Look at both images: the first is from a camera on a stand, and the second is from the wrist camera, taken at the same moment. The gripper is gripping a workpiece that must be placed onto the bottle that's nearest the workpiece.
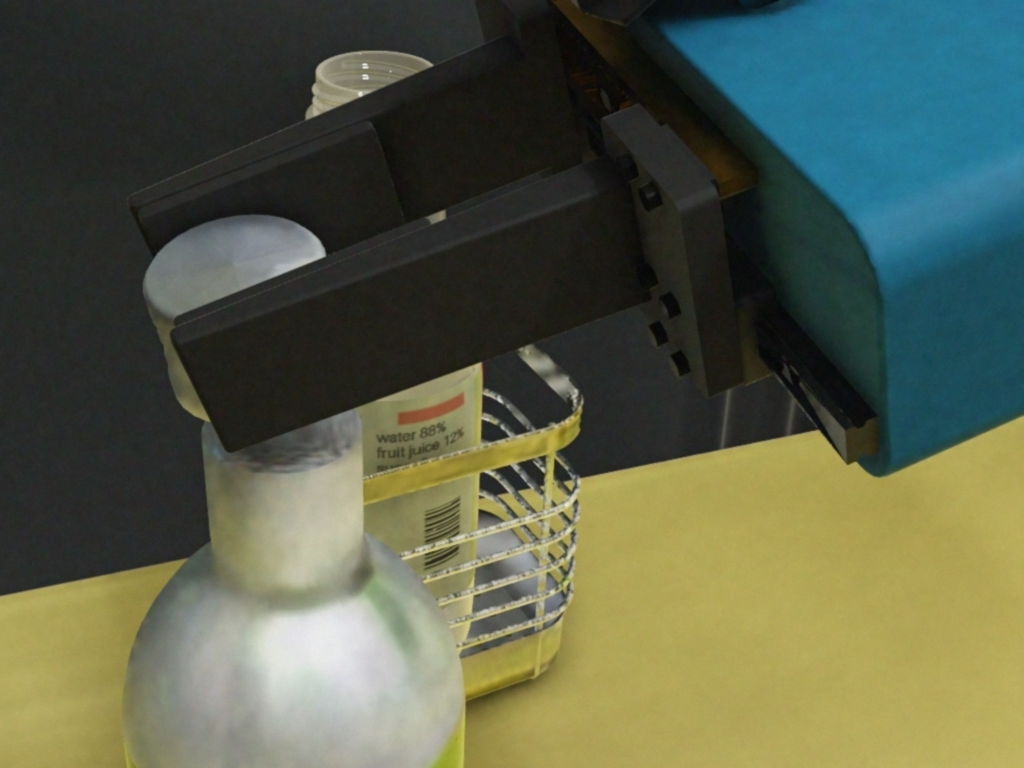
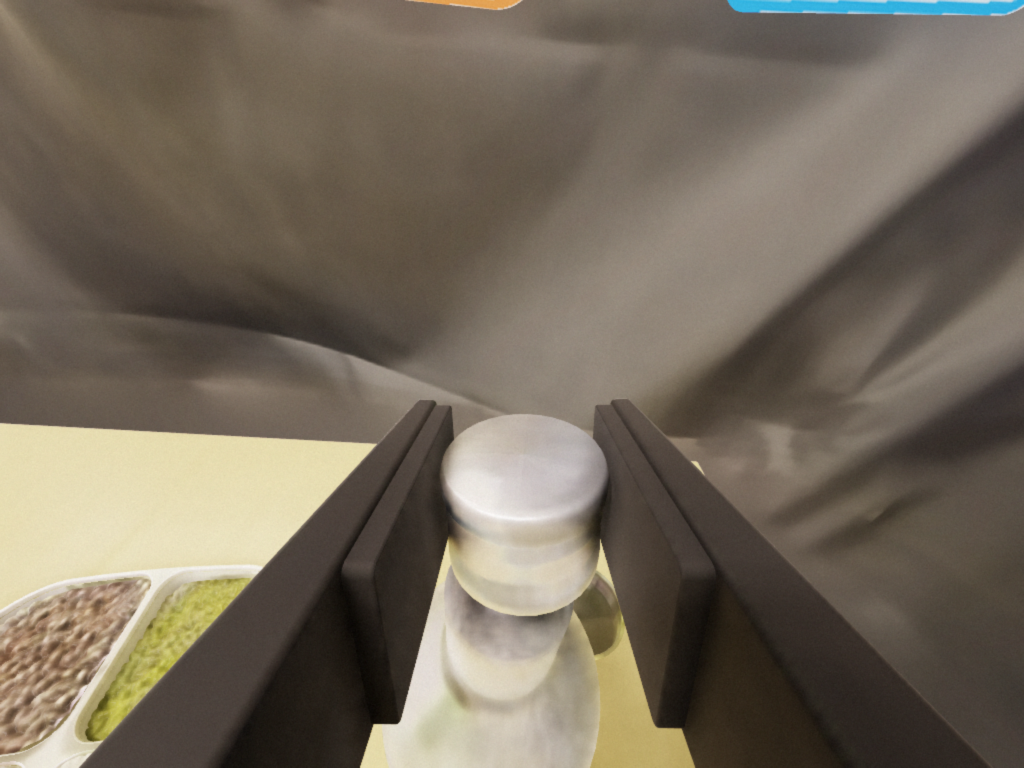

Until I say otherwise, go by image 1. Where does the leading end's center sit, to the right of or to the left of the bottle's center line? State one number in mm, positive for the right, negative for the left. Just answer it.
-3.1
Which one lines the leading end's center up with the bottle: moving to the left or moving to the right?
Right
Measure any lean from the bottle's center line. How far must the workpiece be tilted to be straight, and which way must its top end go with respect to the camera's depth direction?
8 degrees, top end away from the camera
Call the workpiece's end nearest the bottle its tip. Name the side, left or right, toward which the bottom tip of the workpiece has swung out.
right
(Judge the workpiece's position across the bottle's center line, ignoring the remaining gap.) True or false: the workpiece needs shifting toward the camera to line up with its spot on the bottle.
True
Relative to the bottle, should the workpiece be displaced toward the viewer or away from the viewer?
Toward the viewer
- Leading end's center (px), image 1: [260, 371]
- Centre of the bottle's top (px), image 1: [282, 429]
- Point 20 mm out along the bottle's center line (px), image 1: [277, 327]
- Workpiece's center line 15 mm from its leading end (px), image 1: [242, 300]
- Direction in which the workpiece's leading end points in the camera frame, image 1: [0.08, 0.75, 0.65]
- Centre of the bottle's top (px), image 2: [509, 586]
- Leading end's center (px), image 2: [523, 545]
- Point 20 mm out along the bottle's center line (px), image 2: [519, 532]
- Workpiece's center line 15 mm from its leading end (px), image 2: [523, 487]
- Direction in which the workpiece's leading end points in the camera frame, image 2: [0.01, 0.90, 0.44]
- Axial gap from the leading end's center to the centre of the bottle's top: 11.0 mm
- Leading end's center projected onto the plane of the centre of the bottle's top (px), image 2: [518, 573]
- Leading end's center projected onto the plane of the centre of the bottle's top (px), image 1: [263, 426]
